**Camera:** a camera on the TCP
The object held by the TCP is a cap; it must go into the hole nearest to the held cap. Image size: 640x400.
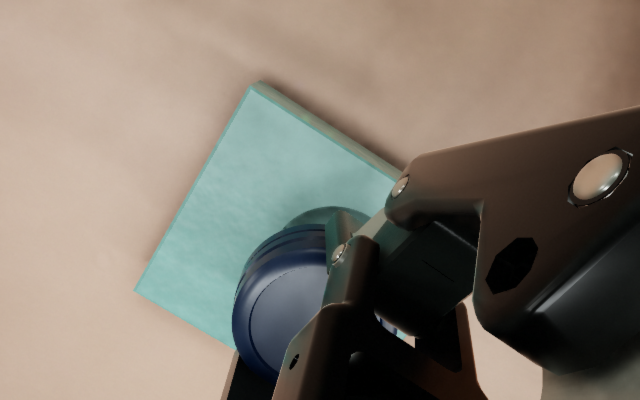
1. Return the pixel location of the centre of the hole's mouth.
x=334, y=266
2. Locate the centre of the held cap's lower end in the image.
x=313, y=293
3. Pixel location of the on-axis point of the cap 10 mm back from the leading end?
x=314, y=309
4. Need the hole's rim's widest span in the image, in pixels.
129 px
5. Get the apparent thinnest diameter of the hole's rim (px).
115 px
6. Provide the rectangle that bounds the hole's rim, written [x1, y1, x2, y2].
[270, 206, 399, 322]
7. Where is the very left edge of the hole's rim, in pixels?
x=271, y=255
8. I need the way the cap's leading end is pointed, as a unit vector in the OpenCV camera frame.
[-0.05, -0.29, 0.96]
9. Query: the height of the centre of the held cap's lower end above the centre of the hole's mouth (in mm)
30.1 mm
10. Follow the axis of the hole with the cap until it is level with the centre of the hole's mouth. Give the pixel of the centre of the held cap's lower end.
x=321, y=251
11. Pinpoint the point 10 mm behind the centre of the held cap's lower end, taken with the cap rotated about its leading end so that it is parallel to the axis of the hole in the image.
x=309, y=310
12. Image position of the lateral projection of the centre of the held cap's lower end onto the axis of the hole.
x=327, y=310
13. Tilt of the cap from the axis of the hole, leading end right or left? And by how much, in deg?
left, 7 degrees
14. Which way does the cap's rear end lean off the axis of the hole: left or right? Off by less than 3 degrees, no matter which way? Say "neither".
right
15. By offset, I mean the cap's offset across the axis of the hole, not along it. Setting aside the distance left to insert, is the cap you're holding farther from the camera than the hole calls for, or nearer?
Nearer
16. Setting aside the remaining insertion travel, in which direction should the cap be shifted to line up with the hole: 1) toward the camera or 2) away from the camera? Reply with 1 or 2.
2
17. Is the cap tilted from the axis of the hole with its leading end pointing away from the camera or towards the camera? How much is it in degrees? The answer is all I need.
away, 3 degrees
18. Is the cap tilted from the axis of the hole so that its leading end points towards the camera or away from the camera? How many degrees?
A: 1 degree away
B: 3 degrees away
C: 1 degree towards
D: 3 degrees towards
B
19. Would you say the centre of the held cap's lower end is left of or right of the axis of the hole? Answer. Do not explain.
left
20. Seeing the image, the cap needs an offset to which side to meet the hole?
The right
